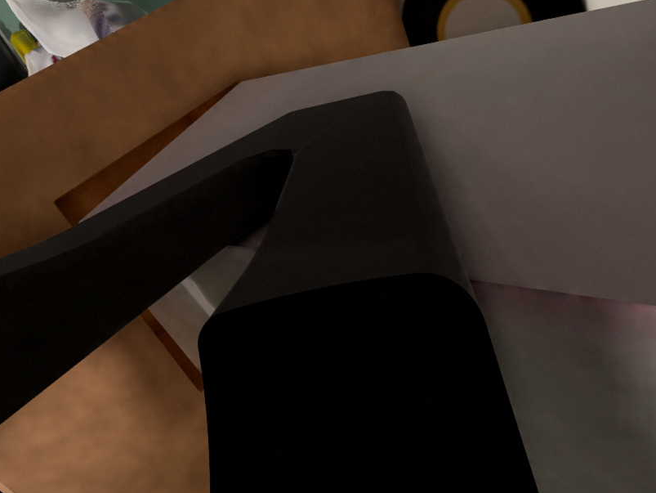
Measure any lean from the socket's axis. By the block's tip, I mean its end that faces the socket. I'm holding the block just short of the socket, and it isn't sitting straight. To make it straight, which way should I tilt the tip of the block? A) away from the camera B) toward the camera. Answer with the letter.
A
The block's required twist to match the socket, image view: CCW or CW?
CW
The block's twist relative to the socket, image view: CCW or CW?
CCW
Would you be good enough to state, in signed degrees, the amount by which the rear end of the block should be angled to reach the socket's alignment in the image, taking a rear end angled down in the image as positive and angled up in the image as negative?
+8°
